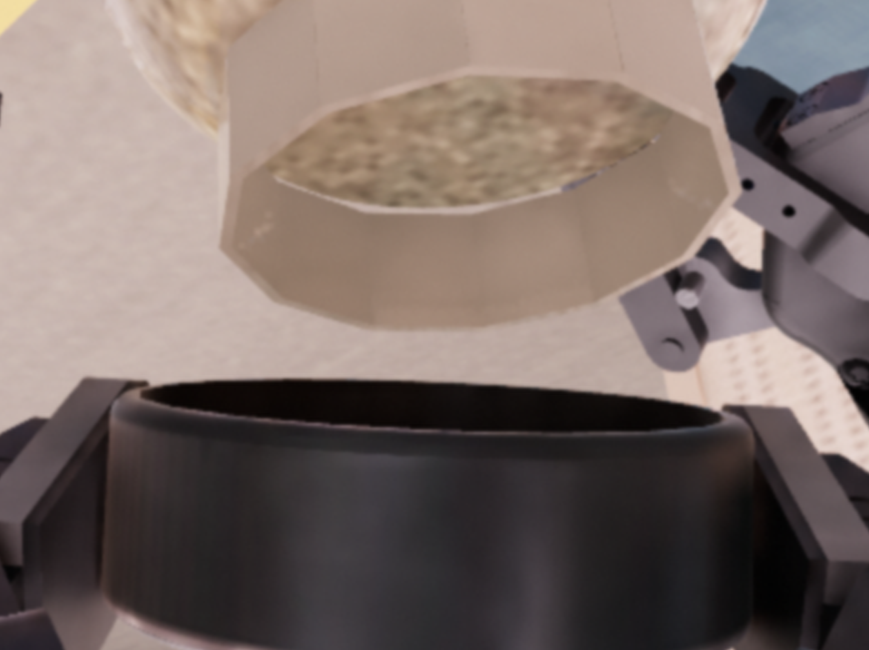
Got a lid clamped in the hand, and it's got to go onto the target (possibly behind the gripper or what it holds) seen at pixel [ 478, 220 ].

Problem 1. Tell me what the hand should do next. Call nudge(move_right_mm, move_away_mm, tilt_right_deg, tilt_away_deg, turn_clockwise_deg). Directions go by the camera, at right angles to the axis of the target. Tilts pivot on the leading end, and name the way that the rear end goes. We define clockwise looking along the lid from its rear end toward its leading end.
nudge(7.5, -0.5, 8, -27, 0)
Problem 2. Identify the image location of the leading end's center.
(429, 401)
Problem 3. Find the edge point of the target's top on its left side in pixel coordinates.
(220, 248)
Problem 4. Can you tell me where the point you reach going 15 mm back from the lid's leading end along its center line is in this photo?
(424, 547)
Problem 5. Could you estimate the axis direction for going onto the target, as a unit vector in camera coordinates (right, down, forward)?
[-0.07, -0.84, 0.54]
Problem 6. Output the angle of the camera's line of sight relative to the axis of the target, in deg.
60
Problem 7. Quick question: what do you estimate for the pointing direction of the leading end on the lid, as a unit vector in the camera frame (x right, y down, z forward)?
[0.04, -0.99, 0.10]
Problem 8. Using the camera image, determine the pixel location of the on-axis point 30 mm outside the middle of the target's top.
(511, 478)
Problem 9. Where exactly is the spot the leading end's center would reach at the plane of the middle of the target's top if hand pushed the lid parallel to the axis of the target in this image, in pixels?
(412, 230)
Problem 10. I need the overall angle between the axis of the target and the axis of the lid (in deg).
28
